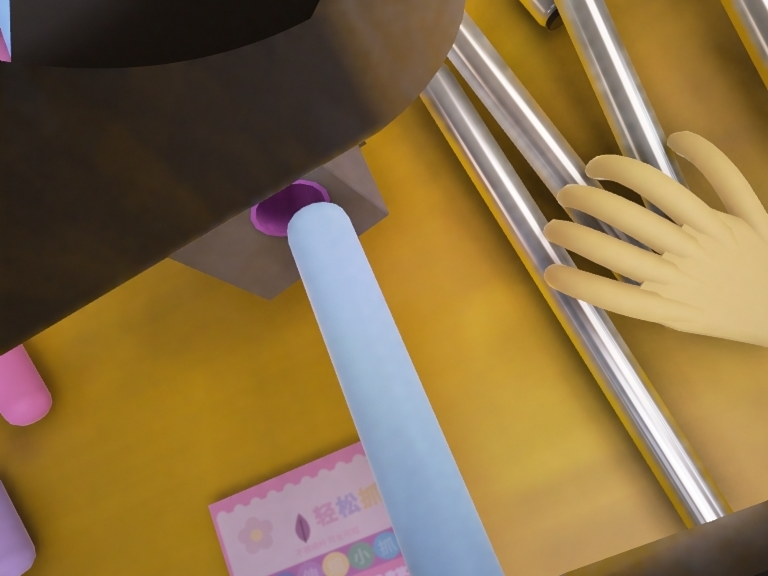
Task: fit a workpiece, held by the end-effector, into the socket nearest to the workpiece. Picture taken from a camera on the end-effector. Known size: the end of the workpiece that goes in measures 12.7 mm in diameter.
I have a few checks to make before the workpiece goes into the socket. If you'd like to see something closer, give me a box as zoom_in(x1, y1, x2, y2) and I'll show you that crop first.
zoom_in(170, 40, 480, 350)
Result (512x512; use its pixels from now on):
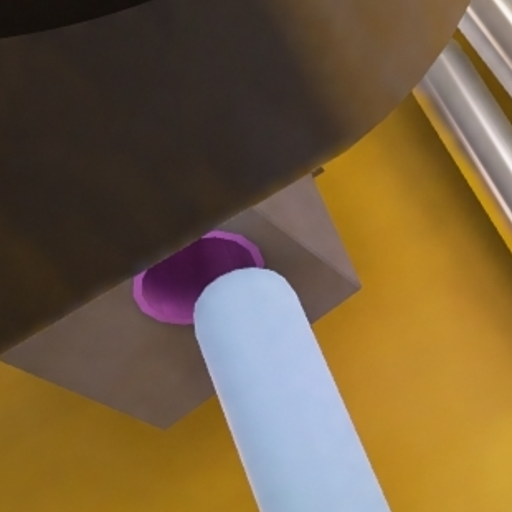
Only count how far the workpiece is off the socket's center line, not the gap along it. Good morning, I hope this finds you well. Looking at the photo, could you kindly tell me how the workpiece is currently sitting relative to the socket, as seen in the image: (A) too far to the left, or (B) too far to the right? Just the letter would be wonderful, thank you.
B
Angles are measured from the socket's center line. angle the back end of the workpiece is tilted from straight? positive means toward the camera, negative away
-3°
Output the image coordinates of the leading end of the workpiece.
[239, 296]
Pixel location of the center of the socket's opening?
[199, 279]
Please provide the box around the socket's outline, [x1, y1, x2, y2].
[141, 236, 255, 319]
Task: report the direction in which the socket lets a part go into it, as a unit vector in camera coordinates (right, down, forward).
[-0.33, -0.79, 0.51]
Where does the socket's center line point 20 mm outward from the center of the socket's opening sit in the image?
[245, 412]
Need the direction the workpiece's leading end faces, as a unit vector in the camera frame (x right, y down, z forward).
[-0.36, -0.81, 0.46]
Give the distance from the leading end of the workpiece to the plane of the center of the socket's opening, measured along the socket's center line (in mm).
4.3
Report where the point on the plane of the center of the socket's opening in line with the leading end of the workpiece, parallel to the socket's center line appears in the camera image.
[229, 270]
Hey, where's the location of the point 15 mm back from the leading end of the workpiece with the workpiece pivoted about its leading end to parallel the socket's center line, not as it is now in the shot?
[276, 396]
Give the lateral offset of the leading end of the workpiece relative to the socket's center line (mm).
3.8
